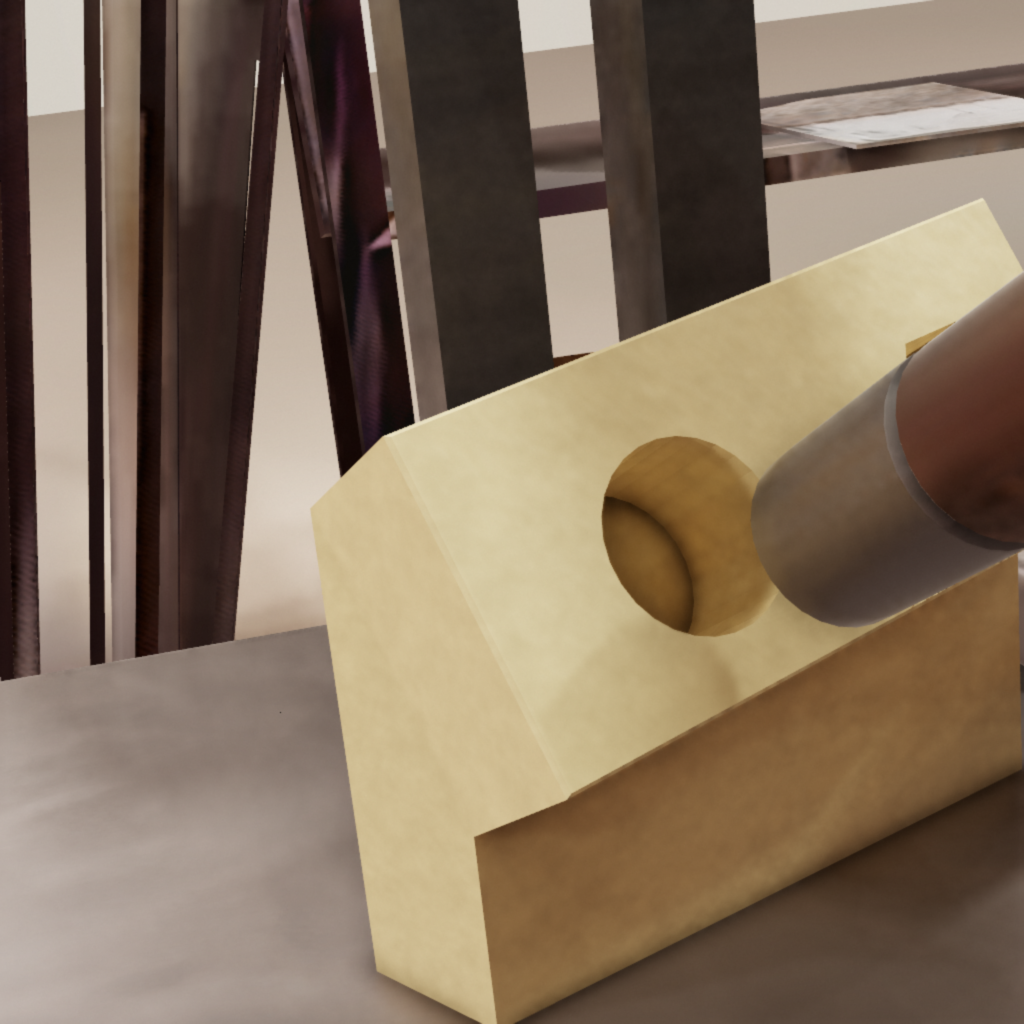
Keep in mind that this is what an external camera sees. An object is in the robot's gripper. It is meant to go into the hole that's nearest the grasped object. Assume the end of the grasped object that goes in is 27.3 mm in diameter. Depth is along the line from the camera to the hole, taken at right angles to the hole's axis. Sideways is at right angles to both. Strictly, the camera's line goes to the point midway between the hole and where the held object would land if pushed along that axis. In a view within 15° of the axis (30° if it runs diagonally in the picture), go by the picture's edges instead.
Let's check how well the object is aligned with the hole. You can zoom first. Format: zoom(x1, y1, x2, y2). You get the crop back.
zoom(404, 300, 1024, 920)
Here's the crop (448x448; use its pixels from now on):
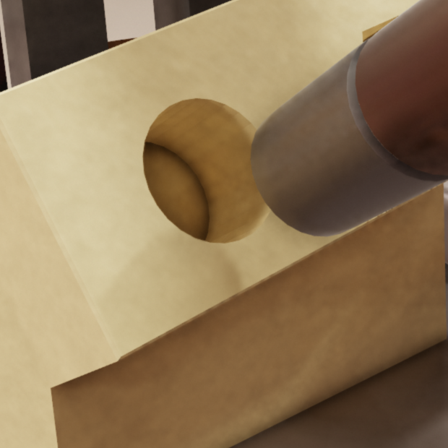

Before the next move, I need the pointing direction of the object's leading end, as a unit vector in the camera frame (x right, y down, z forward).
[-0.39, 0.35, 0.85]

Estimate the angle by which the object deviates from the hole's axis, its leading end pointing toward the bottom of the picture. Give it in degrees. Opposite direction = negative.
3

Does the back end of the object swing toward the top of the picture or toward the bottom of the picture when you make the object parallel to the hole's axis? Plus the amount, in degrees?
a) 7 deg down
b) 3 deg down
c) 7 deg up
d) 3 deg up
b

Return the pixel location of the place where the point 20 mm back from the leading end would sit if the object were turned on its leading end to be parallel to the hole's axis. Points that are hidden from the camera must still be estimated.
x=368, y=140

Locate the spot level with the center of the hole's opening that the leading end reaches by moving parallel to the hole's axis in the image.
x=257, y=199

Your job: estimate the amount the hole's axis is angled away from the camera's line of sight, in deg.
35

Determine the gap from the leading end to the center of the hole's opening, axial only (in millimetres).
18.1

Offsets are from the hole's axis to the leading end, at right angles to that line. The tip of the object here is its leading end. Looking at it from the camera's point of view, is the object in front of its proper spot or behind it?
behind

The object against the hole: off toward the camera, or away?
away

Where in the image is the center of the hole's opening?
x=210, y=169

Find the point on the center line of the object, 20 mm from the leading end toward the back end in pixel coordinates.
x=366, y=135

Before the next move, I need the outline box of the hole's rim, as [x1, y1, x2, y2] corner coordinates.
[143, 98, 275, 243]

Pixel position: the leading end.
x=306, y=173
